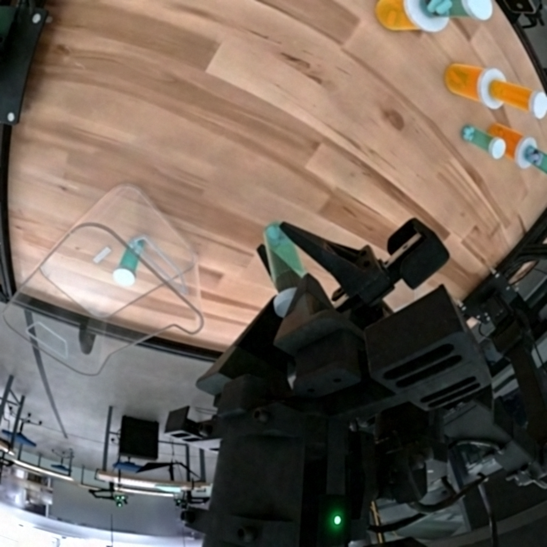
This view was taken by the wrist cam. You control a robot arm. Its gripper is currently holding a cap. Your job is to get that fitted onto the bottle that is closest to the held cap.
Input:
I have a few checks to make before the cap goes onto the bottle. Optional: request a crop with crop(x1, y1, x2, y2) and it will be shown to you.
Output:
crop(250, 250, 350, 350)
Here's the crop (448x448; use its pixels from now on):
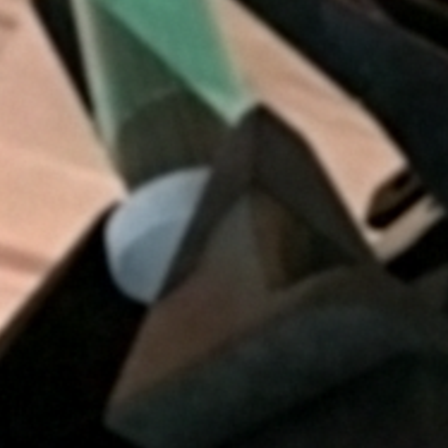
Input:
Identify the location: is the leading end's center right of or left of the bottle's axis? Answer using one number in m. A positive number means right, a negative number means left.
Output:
0.000
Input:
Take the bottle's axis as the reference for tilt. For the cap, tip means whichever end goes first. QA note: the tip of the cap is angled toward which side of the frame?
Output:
Right
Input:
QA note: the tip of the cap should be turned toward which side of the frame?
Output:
Left
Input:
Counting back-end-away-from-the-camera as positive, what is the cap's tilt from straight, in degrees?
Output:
8 degrees
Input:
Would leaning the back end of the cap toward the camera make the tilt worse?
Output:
No
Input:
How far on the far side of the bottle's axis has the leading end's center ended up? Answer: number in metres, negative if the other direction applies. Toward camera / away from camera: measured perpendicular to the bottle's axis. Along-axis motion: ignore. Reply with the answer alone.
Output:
0.003
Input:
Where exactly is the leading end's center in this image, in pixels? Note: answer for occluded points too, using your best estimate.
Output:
(199, 222)
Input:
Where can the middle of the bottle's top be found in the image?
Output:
(181, 143)
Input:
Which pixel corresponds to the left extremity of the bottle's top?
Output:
(106, 164)
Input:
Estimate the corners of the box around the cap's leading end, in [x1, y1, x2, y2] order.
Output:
[107, 166, 290, 271]
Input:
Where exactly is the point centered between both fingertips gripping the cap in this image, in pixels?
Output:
(194, 166)
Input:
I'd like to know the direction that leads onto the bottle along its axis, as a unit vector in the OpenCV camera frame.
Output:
[-0.14, -0.67, 0.73]
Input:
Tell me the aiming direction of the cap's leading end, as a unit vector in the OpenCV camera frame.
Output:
[-0.11, -0.77, 0.63]
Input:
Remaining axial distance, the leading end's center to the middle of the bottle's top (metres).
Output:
0.013 m
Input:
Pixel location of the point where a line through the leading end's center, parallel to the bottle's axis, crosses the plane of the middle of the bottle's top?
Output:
(181, 156)
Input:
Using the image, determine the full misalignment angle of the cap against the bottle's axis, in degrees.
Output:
9
